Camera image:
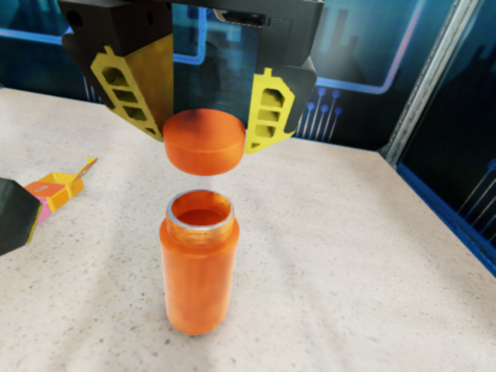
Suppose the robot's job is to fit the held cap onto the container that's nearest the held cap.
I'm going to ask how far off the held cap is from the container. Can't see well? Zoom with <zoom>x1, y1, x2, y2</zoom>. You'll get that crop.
<zoom>120, 100, 270, 250</zoom>
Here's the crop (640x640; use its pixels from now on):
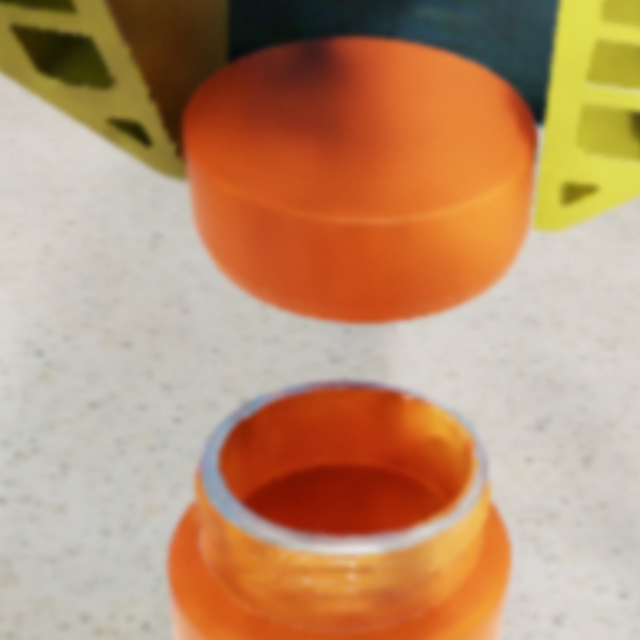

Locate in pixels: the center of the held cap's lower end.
(367,218)

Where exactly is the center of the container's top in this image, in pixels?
(348,453)

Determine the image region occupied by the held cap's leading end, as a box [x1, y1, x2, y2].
[201, 134, 524, 324]

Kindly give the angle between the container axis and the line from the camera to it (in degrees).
53 deg

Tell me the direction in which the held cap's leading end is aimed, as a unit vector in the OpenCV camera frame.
[-0.11, 0.71, 0.70]

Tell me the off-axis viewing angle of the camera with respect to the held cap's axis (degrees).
54 deg

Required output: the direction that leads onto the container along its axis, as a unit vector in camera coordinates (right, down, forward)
[-0.13, 0.85, 0.51]

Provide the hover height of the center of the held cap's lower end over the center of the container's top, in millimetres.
25.5 mm

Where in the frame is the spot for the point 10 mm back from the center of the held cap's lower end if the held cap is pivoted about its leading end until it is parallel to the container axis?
(369,158)

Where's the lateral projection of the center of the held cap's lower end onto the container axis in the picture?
(353,300)

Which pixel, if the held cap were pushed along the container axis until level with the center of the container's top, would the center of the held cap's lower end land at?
(361,356)

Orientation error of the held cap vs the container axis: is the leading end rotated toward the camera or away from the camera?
Away

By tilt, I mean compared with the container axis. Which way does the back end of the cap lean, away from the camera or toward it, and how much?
Toward the camera, 13 degrees.

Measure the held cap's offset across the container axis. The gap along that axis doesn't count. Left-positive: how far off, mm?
-1.5 mm

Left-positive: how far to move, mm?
1.5 mm

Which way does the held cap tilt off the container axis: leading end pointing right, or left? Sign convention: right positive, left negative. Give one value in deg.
3

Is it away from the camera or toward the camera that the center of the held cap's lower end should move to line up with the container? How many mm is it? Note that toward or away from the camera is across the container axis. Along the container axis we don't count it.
Toward, 27.8 mm

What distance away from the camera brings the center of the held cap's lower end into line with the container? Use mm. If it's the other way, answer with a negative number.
-27.8

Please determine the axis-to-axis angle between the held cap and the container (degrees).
13 deg
